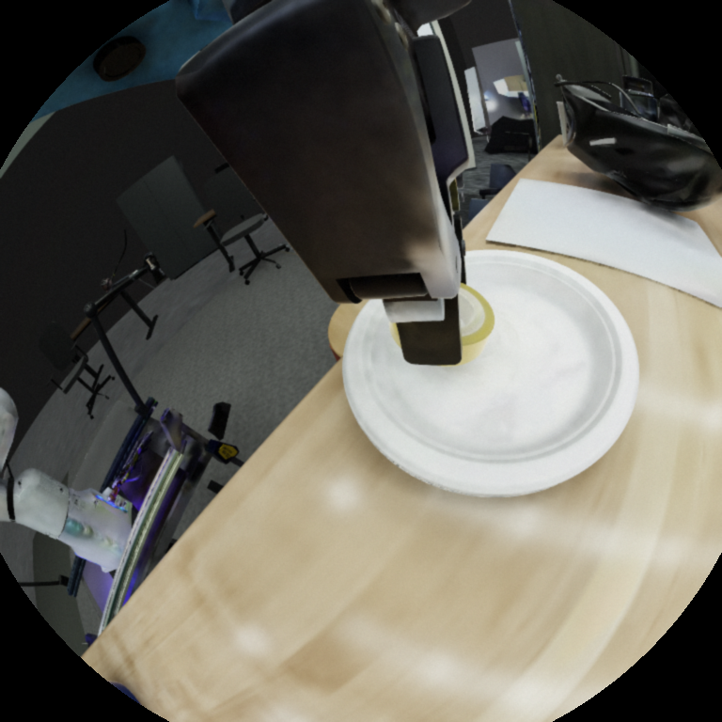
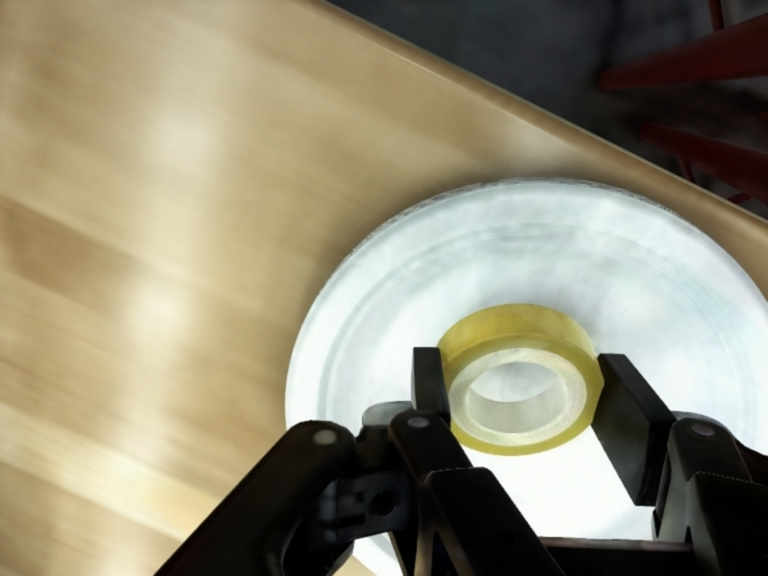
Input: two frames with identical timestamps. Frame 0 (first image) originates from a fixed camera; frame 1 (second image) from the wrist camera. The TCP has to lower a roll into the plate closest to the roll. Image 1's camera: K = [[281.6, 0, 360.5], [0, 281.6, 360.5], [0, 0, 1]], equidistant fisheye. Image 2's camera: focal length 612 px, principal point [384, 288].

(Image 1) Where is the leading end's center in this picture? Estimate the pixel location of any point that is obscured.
[438, 327]
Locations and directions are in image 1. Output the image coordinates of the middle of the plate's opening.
[494, 329]
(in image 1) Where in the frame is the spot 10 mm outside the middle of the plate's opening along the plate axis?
[494, 313]
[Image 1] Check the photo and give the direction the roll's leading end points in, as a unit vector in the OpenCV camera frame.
[0.01, 0.63, 0.77]
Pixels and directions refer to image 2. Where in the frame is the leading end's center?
[511, 367]
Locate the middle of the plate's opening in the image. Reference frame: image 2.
[525, 433]
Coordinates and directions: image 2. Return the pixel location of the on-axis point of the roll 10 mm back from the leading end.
[515, 392]
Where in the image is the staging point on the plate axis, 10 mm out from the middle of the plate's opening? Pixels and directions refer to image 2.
[530, 451]
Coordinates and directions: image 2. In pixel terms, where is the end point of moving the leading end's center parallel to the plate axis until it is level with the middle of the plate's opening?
[508, 355]
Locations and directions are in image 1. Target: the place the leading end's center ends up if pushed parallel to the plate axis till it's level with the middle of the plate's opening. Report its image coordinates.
[440, 339]
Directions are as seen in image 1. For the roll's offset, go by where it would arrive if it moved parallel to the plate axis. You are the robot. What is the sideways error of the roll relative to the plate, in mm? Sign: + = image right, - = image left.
-26.4 mm
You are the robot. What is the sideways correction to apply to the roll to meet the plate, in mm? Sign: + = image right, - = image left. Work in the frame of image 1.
+26.4 mm
